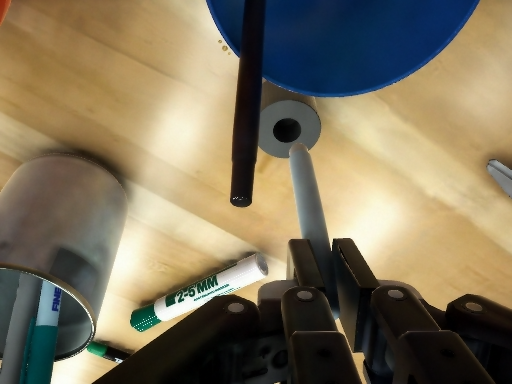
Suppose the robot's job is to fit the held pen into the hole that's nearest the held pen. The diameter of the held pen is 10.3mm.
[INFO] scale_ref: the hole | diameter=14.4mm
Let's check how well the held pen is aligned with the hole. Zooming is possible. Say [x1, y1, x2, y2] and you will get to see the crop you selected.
[240, 90, 350, 200]
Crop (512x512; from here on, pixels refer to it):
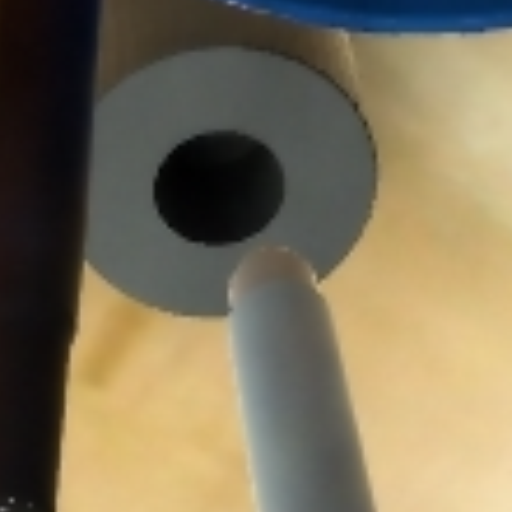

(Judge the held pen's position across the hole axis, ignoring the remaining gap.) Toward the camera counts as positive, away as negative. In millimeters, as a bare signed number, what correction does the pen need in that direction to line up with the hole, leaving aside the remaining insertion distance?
-2.2

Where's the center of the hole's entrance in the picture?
[219, 189]

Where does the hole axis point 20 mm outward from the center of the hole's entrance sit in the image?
[232, 290]

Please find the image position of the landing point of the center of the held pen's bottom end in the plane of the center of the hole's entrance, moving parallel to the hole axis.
[252, 166]

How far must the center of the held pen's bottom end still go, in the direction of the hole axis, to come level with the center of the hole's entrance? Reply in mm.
15.7 mm

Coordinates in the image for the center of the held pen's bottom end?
[264, 244]

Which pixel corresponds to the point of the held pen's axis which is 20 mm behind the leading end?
[285, 355]

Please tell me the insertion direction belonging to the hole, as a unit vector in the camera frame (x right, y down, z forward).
[-0.01, -0.62, 0.78]

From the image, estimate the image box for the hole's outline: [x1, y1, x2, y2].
[153, 131, 285, 245]

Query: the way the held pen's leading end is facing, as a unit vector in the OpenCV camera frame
[-0.03, -0.61, 0.79]
